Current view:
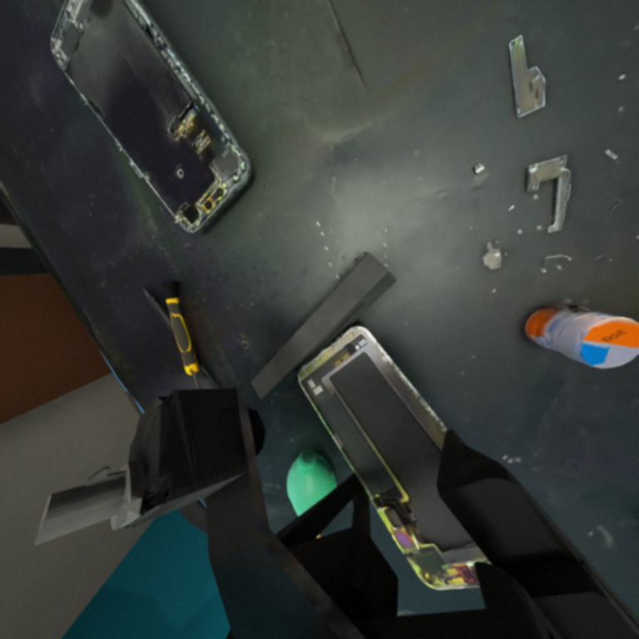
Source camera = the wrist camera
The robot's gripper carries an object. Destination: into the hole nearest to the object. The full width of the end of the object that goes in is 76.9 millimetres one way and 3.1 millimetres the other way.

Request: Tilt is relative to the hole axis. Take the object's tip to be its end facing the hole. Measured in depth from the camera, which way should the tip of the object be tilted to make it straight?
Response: Away from the camera
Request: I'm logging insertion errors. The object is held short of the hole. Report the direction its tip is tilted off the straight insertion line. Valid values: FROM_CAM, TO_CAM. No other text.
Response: TO_CAM
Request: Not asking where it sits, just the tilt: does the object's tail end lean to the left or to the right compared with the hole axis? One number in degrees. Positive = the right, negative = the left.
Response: -3.7
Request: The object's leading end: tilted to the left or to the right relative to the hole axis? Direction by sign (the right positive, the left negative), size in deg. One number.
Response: 3.7
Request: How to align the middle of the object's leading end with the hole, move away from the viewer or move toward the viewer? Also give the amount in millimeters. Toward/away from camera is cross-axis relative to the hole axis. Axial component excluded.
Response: Can't tell exactly from this view: somewhere between 21 mm toward and 7 mm toward. I'd look again from closer, or from another side.
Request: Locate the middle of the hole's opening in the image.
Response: (326,339)
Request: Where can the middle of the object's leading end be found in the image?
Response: (323,348)
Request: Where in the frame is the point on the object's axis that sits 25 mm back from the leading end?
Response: (341,375)
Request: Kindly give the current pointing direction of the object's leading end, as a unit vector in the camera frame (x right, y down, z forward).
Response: [-0.55, -0.78, 0.28]
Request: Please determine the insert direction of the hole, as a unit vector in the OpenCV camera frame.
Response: [-0.59, -0.73, 0.34]
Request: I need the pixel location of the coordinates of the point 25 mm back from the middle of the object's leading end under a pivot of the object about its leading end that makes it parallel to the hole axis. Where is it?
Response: (343,374)
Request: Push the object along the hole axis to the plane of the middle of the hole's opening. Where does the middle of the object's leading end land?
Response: (322,346)
